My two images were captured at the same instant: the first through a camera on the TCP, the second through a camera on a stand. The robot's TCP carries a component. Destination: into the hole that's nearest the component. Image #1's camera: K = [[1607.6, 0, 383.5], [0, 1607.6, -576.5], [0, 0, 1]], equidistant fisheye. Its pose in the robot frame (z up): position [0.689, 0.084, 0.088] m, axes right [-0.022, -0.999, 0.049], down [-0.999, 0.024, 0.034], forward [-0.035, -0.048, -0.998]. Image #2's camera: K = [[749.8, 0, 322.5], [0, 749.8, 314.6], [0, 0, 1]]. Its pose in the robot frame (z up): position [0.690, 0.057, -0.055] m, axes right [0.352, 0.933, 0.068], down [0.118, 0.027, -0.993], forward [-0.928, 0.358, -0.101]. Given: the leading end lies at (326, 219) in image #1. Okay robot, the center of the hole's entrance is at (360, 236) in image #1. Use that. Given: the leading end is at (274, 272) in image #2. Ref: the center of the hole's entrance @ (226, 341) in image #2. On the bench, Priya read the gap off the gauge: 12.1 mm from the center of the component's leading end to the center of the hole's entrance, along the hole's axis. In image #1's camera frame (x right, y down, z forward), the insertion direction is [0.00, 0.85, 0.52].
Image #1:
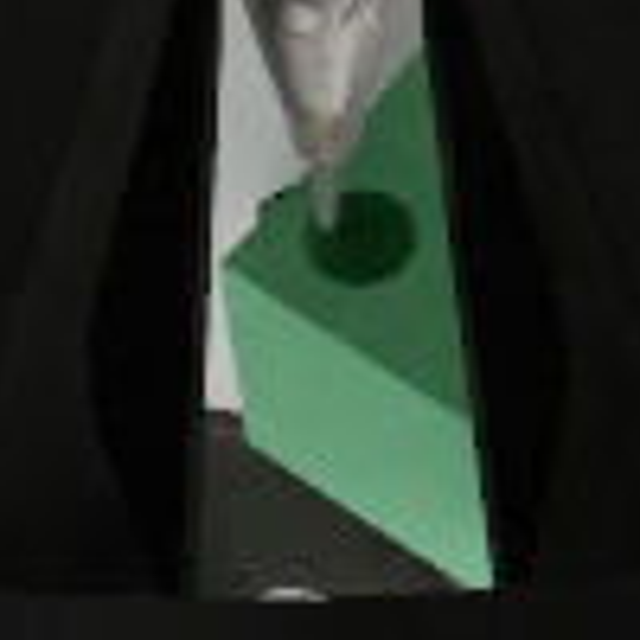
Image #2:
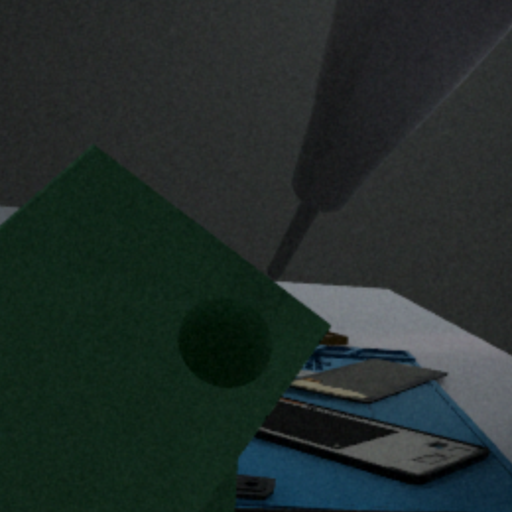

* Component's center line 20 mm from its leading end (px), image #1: (324, 126)
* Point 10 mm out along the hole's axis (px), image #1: (359, 191)
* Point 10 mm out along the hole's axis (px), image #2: (245, 312)
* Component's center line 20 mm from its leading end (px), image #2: (328, 173)
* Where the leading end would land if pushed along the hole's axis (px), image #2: (249, 310)
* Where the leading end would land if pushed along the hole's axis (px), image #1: (329, 273)
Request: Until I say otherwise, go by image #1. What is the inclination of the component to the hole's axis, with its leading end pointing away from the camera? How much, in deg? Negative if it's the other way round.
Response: 4
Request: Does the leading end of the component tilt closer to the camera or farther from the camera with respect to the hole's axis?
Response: Farther
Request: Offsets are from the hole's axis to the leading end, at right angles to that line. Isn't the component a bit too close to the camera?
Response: Yes
